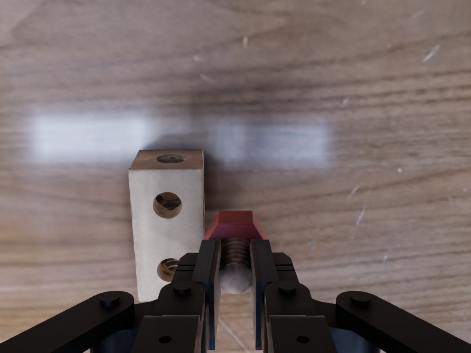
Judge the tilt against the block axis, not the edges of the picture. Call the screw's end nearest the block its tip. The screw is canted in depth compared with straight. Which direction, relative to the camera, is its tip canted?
Toward the camera

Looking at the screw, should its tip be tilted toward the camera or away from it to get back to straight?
away

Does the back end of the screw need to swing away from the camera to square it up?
No

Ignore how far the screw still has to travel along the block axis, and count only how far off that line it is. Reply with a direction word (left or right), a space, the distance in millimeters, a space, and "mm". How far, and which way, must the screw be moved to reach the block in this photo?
left 27 mm

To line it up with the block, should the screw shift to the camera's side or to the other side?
the other side

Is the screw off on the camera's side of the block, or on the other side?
the camera's side

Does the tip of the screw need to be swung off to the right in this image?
No.

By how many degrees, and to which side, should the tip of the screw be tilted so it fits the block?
4.2° to the left

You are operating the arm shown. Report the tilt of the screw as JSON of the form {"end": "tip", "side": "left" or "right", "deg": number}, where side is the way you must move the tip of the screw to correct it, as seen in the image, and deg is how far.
{"end": "tip", "side": "left", "deg": 4.2}
